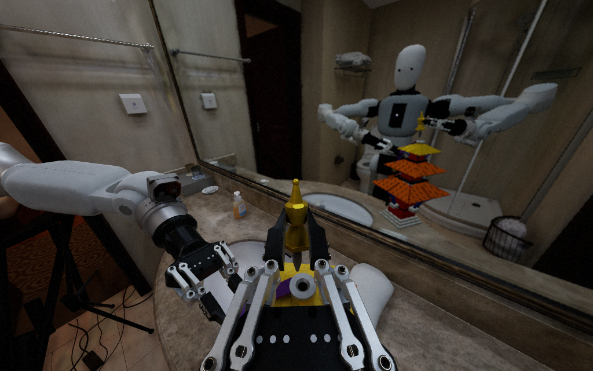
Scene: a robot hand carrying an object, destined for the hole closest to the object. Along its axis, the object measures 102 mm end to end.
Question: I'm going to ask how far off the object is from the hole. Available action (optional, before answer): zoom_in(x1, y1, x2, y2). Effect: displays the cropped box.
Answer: zoom_in(230, 220, 330, 320)
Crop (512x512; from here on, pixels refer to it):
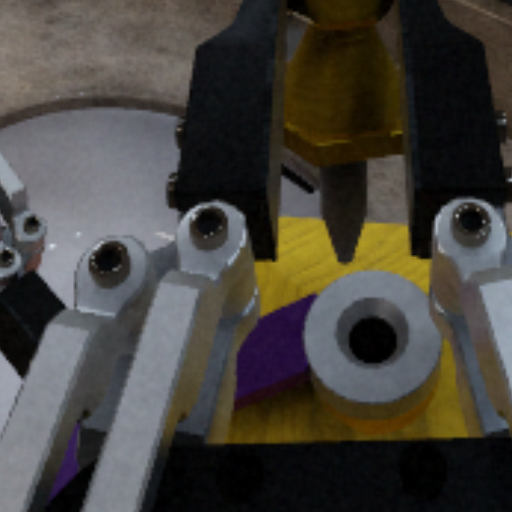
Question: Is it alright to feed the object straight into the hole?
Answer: No. Swing the object's top 13° nearer to the camera, pivoting on its bottom. Move the object 5 mm to the right and 6 mm nearer to the camera. Then push it straight in.
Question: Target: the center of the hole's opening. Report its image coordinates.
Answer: (372, 331)
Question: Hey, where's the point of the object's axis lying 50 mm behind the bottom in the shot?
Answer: (341, 42)
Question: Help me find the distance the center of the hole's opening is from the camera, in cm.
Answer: 22.1 cm
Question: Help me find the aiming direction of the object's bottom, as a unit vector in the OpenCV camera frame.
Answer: [0.02, 0.97, 0.23]
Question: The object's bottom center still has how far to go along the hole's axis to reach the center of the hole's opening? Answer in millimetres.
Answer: 15 mm
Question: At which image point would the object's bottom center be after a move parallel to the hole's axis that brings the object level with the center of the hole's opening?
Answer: (347, 305)
